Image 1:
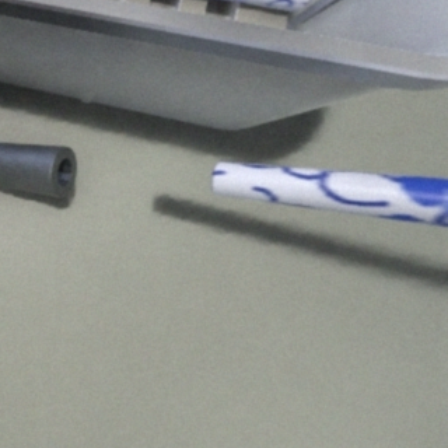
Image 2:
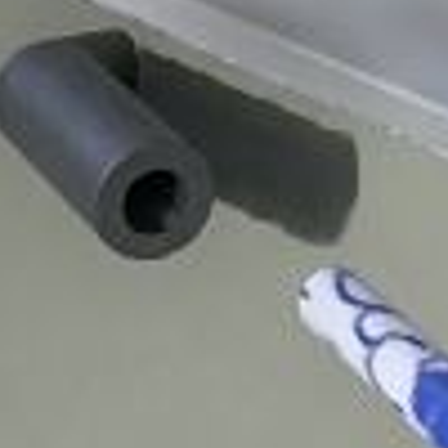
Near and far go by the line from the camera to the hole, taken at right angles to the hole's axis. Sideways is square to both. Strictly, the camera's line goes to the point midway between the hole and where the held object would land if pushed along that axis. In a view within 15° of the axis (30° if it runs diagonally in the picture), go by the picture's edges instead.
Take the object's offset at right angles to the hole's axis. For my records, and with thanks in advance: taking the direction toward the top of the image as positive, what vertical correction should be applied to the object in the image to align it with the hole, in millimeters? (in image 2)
-5.4 mm

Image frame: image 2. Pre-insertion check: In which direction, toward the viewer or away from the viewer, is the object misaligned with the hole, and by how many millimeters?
Away from the viewer, 1.6 mm
